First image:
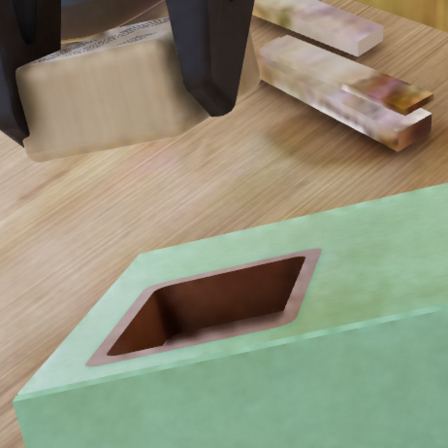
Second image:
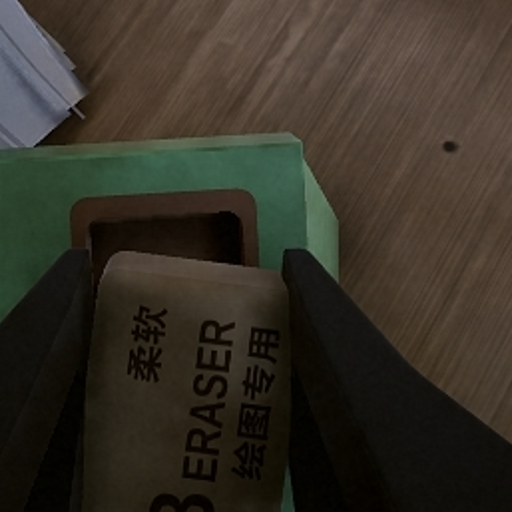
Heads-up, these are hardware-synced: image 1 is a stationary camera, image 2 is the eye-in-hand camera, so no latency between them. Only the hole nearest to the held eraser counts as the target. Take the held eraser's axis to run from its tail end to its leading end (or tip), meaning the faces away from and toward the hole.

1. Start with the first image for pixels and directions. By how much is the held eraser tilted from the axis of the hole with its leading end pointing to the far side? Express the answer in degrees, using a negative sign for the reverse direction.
2
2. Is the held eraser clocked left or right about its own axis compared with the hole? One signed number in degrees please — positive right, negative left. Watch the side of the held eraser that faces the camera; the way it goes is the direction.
-10
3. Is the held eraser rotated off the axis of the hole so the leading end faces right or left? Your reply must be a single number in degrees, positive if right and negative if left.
-1
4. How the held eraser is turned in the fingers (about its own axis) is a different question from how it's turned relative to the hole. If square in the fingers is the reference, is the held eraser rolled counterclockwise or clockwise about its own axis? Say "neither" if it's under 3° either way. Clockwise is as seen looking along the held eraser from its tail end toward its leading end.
clockwise
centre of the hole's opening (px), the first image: (212, 302)
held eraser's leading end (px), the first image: (152, 123)
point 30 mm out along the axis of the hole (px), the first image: (160, 111)
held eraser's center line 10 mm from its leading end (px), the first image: (135, 58)
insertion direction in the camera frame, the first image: [0.26, 0.96, 0.11]
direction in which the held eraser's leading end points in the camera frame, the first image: [0.24, 0.96, 0.15]
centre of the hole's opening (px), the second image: (170, 336)
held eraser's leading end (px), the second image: (184, 405)
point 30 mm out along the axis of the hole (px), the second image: (171, 412)
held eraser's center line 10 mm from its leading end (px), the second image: (183, 436)
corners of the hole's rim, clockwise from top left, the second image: (84, 220), (241, 210), (255, 453), (98, 463)
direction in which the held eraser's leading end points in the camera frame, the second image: [0.01, 0.04, 1.00]
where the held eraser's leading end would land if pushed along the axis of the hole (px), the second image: (180, 334)
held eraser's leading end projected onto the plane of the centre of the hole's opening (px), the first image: (201, 305)
